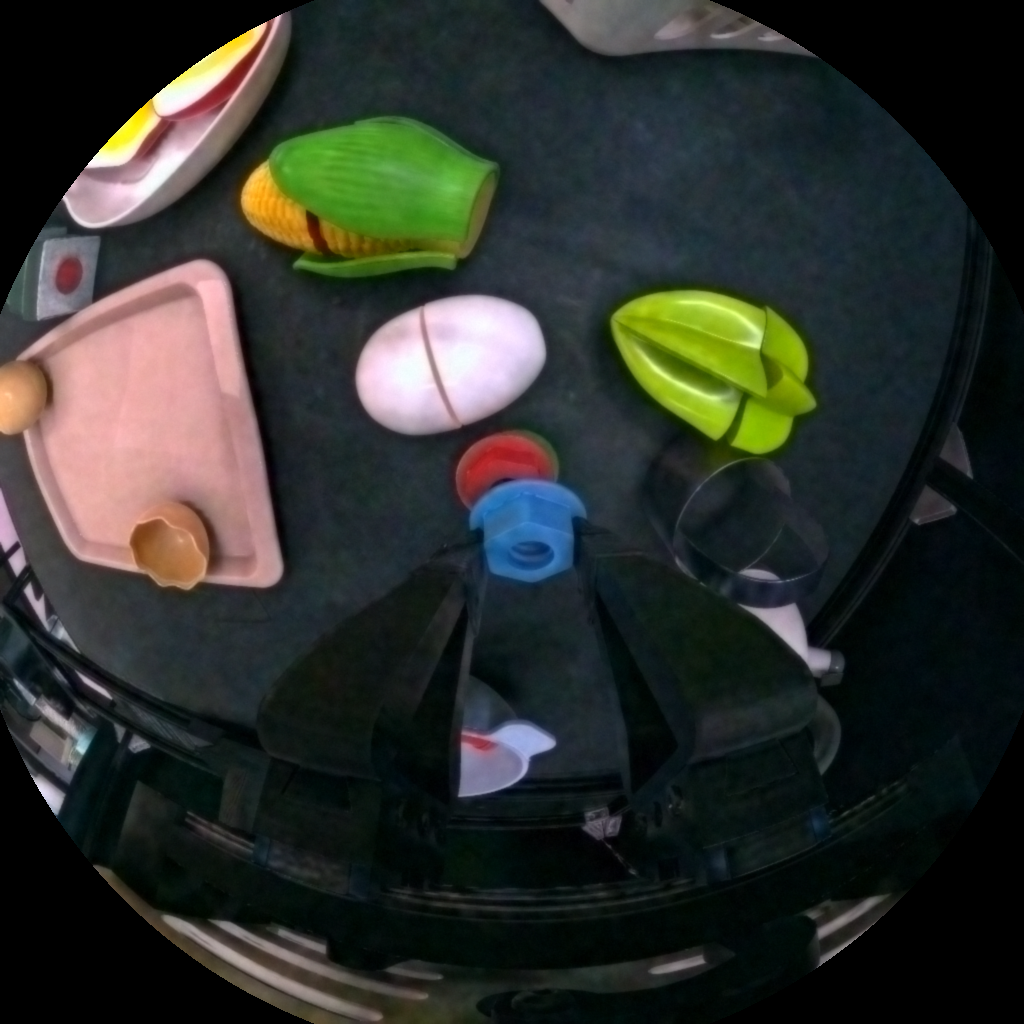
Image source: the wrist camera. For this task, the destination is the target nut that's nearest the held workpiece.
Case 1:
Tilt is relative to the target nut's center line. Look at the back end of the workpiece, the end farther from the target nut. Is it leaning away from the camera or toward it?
Away
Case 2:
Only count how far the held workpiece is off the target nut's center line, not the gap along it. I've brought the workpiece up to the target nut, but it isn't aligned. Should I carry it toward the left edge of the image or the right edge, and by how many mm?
The left edge, 4.9 mm
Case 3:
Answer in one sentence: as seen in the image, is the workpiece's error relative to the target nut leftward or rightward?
Its error is rightward.
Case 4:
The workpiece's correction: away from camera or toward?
Toward the camera.
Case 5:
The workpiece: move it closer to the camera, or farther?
Closer
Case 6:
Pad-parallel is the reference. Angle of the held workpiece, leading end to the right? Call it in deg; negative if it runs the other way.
-1
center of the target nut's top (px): (507, 496)
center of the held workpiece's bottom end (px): (527, 521)
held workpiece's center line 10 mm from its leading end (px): (529, 547)
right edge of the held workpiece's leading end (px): (585, 515)
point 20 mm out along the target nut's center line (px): (512, 531)
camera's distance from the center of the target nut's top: 12.1 cm
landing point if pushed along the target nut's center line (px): (523, 500)
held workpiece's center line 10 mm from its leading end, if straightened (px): (531, 540)
